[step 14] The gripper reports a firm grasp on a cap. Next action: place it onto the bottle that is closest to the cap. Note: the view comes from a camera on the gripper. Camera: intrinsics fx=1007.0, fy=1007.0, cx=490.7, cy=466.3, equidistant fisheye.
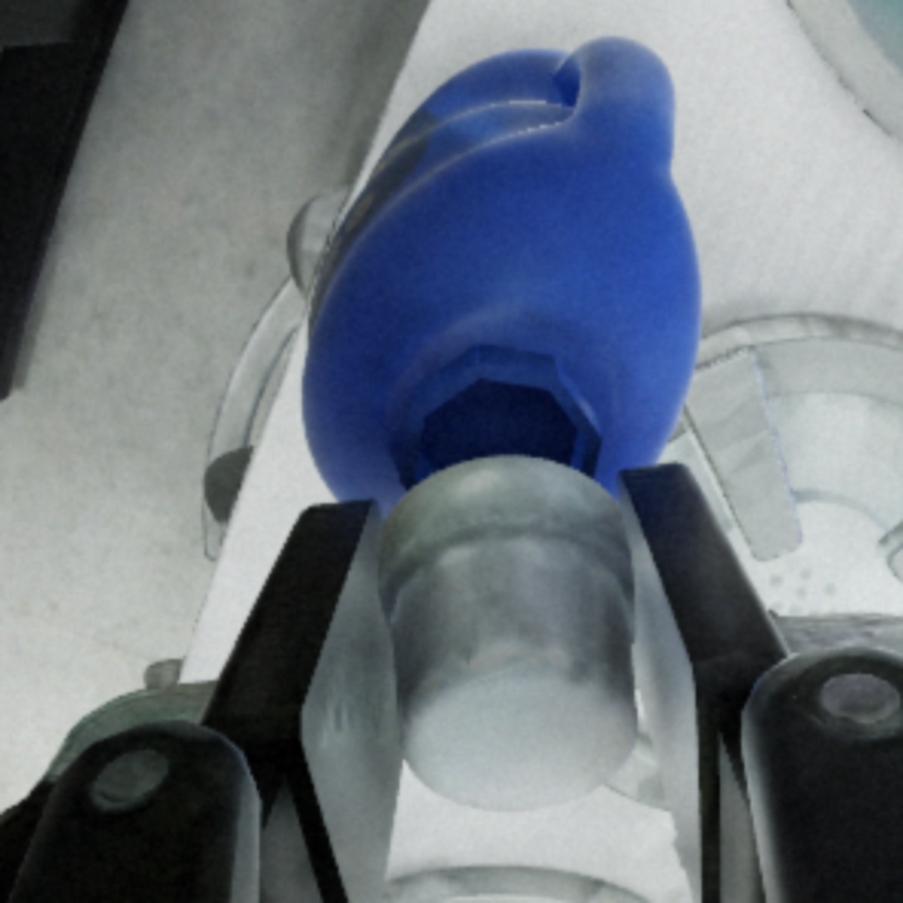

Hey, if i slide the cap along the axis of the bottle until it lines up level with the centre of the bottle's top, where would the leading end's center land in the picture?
[504, 543]

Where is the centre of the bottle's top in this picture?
[500, 461]

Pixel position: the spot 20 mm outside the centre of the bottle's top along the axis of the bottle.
[503, 566]

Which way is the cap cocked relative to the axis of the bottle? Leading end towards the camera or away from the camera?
towards

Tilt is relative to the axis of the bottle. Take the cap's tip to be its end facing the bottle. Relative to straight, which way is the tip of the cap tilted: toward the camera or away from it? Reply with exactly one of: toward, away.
toward

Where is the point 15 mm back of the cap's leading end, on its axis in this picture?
[513, 670]

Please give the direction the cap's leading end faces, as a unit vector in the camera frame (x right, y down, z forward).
[-0.04, -0.56, 0.82]

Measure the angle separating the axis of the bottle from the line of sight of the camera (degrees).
24

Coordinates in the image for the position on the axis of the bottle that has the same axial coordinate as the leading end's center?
[500, 474]

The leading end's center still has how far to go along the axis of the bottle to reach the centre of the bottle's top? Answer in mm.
2.9 mm

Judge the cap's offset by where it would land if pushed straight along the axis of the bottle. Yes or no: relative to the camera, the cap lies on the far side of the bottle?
Yes

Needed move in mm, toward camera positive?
8.8 mm

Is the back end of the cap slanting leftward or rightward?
It slants rightward.

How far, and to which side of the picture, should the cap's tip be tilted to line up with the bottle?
2° to the right

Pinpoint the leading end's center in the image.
[504, 558]
